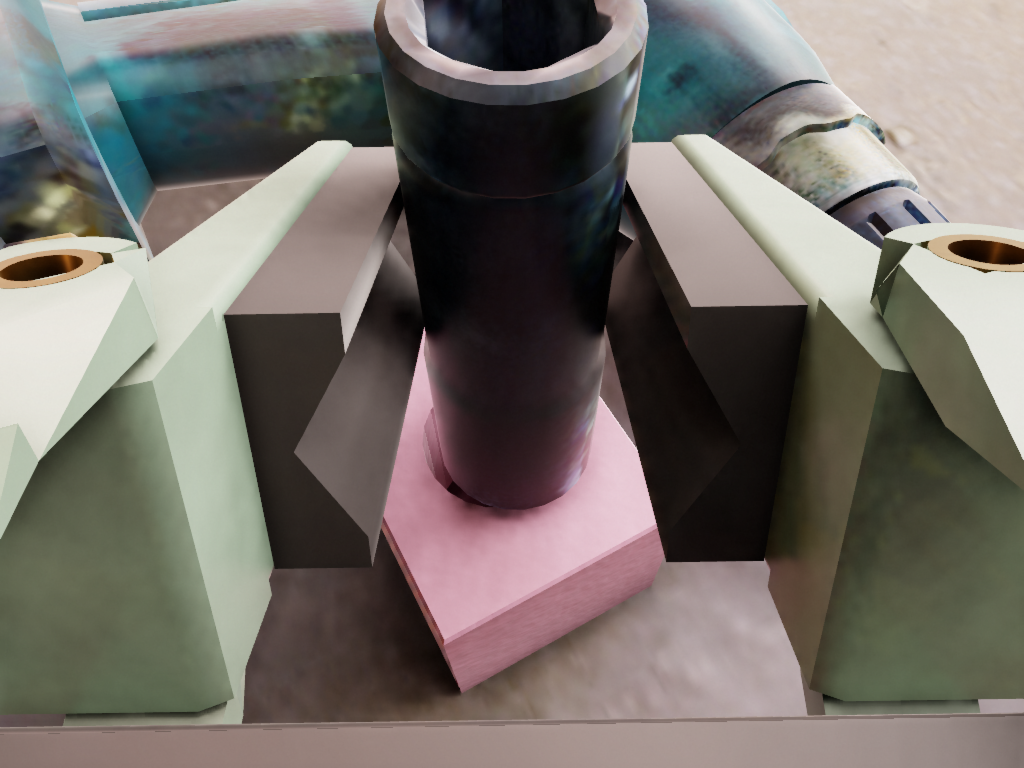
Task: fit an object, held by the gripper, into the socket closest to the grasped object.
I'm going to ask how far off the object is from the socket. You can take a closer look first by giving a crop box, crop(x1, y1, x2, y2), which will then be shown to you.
crop(270, 0, 900, 630)
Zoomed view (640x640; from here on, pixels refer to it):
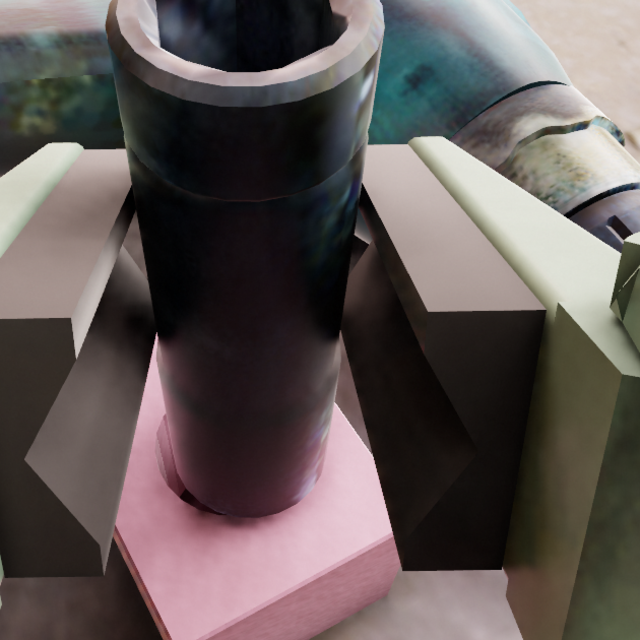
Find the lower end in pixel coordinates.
(249, 451)
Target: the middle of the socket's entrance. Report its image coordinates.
(232, 443)
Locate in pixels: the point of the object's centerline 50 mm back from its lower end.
(247, 225)
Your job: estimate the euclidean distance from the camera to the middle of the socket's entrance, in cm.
13.0 cm
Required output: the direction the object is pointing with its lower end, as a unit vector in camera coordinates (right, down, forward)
[0.01, 0.54, 0.84]
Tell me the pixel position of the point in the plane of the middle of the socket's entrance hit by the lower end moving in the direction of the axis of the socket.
(249, 455)
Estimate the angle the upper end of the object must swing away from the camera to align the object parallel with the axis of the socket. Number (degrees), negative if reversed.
-1
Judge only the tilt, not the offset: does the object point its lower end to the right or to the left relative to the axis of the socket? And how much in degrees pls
Left, 1°
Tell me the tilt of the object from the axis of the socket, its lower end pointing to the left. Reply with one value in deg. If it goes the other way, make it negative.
1
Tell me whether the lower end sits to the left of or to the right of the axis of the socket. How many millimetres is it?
Right, 2.7 mm
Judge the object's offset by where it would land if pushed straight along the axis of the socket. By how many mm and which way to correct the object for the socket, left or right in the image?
2.7 mm left
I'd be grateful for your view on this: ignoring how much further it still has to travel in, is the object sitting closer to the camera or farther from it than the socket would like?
closer
